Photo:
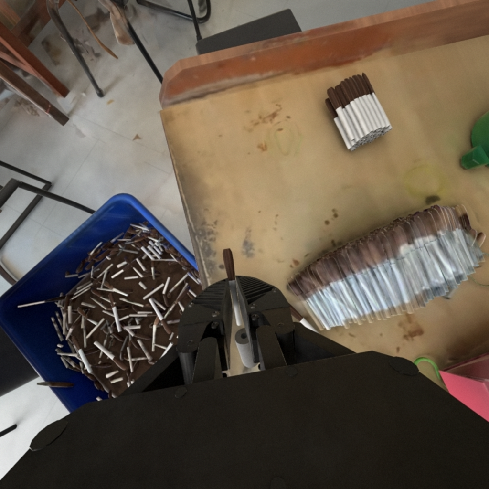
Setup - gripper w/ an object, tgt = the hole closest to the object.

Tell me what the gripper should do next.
Tilt the object's back end 6 degrees left and 13 degrees toward the camera, pivoting on its leading end. Shift the object 0.8 mm right and 3.7 mm toward the camera. Then guide it straight in.
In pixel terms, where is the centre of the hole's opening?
[244, 335]
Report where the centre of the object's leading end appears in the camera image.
[239, 323]
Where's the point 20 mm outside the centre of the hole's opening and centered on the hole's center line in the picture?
[238, 319]
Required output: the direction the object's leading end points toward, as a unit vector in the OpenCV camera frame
[0.15, 0.97, 0.20]
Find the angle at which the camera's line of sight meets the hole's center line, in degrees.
40
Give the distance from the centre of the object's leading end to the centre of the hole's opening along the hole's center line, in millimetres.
10.8
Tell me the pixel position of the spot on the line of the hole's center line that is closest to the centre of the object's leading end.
[241, 326]
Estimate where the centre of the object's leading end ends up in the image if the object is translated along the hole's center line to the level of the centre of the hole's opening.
[242, 332]
